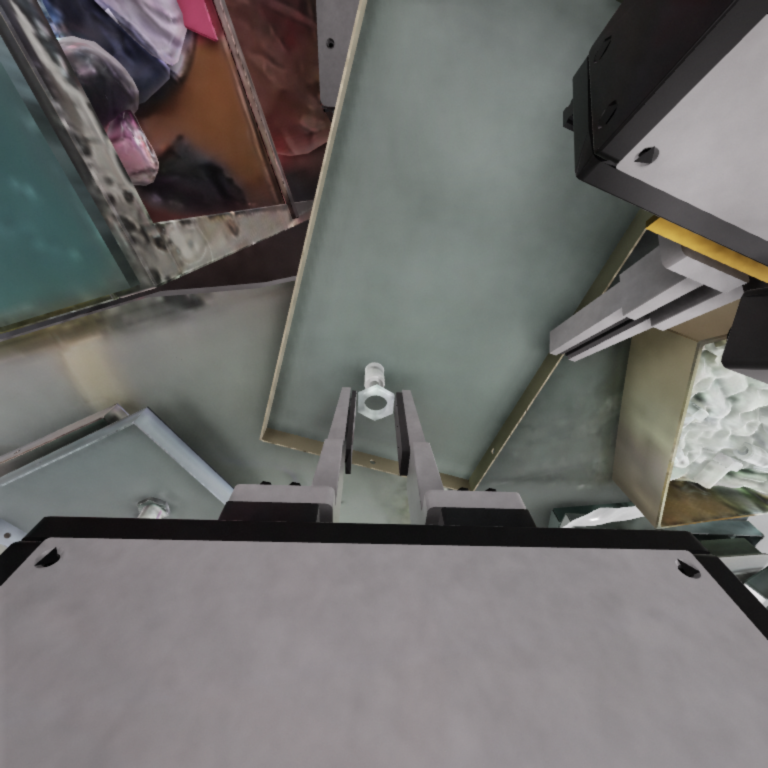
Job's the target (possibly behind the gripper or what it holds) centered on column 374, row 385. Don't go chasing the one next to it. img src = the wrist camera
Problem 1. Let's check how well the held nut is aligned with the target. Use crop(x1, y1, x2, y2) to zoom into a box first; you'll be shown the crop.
crop(340, 350, 440, 450)
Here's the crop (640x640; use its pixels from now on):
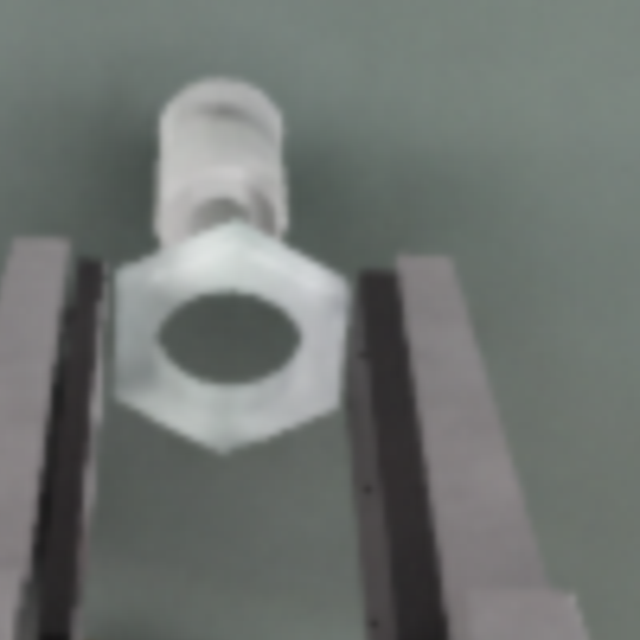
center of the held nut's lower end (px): (229, 325)
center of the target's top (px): (221, 227)
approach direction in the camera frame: [-0.03, -0.48, 0.88]
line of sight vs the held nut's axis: 35 degrees
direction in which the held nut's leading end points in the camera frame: [-0.01, -0.53, 0.85]
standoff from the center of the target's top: 0.0205 m
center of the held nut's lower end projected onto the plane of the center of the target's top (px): (228, 198)
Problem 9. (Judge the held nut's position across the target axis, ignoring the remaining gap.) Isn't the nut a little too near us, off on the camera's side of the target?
Yes
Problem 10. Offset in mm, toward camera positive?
2.8 mm
